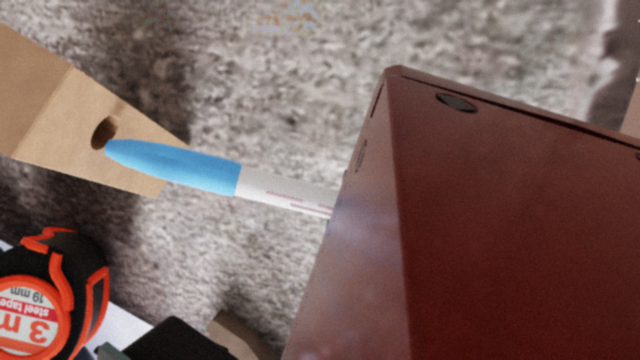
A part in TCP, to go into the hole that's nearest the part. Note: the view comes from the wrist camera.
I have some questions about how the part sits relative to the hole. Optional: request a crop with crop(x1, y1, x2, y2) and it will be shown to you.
crop(30, 60, 250, 280)
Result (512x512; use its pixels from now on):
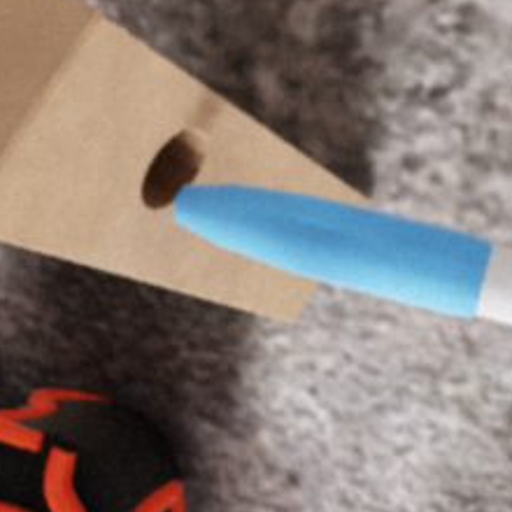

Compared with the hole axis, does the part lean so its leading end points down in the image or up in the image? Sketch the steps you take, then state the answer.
Leading end at (173, 201)
50 mm back along its center line: (493, 282)
If it were straight, that would be at (448, 367)
The difference has a component of 97.5 px up in the image
At about 6.56 px/mm, that's 97.5 / 6.56 = 14.9 mm
Its back end leans asin(14.9 / 50) = 17° that way, so its leading end points down in the image
Answer: down

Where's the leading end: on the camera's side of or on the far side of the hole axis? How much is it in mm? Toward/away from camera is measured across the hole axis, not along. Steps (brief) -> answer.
Leading end at (173, 201), hole at (175, 168)
Gap along the axis ≈ 3.3 mm
Pushed straight in, it lands at (156, 190)
Its miss has a component of 3.1 px towards the camera
Scale that way ≈ 3.17 px/mm
Offset = 3.1 / 3.17 = 1.0 mm
Answer: camera's side, 1.0 mm

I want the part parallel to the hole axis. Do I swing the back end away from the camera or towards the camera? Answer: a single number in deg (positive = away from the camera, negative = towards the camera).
-10

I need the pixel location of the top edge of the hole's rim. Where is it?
(201, 129)

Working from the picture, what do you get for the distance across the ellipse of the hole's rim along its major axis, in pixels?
94 px

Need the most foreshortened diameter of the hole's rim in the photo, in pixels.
45 px

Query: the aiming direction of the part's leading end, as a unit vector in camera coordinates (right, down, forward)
[-0.96, -0.25, -0.12]

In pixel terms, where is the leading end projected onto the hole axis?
(192, 179)
